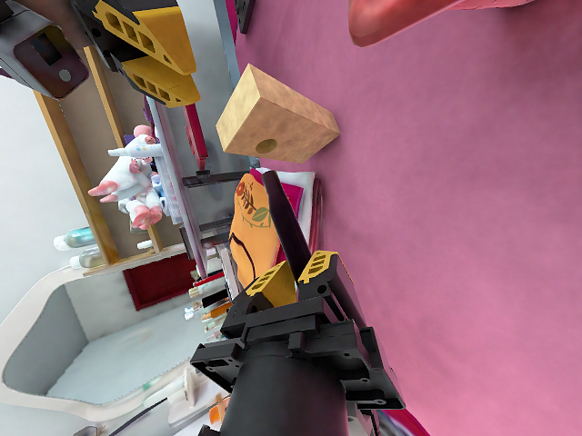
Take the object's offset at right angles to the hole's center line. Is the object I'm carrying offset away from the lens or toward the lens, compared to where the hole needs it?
It's offset away from the lens.
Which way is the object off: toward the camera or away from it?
Away from the camera, 7 mm.
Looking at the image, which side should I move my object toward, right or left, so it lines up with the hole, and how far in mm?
Right, 7 mm
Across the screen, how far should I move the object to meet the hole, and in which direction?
7 mm to the right
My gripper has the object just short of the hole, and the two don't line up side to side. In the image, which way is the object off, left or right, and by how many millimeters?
Left, 7 mm
